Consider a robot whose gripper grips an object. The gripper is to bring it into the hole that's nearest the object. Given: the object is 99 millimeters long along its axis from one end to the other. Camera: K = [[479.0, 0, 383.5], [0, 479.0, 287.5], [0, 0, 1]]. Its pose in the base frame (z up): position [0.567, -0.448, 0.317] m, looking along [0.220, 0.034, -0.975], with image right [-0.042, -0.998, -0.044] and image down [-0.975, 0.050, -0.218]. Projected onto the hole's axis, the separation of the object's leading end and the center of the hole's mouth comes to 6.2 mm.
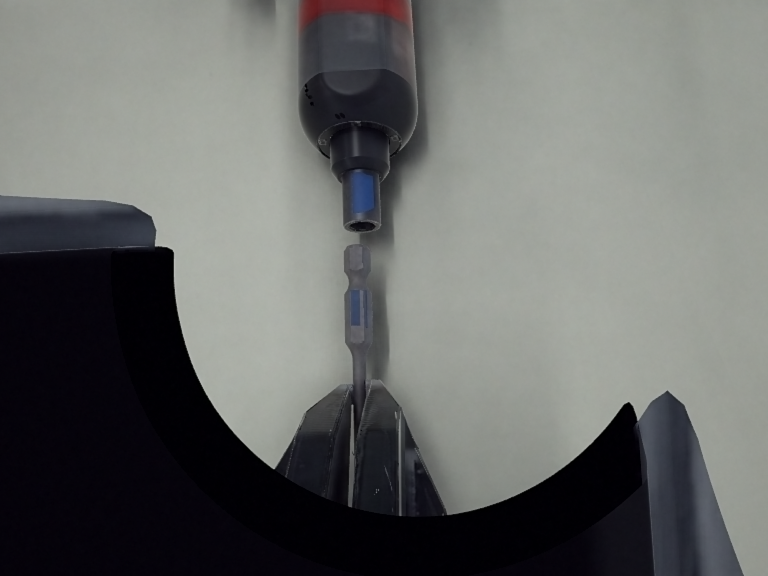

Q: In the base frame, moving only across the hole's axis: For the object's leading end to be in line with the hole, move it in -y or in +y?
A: -y
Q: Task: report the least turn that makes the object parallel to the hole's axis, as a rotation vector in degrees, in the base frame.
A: [0, 1, 1]
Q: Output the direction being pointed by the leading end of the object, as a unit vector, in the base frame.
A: [1.00, -0.01, 0.01]
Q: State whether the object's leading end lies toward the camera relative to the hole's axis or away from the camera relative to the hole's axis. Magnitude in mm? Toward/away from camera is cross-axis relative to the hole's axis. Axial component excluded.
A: Toward, 1.8 mm
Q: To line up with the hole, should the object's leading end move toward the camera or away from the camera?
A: Away
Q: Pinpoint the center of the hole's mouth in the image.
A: (362, 226)
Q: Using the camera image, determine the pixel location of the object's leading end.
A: (357, 246)
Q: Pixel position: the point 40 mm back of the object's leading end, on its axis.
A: (360, 401)
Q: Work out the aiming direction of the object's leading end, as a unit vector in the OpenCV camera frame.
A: [-0.03, -0.98, 0.21]
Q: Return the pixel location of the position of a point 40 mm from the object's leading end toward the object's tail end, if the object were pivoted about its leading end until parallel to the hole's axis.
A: (361, 401)
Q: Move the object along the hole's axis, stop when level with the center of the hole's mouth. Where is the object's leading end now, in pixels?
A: (356, 224)
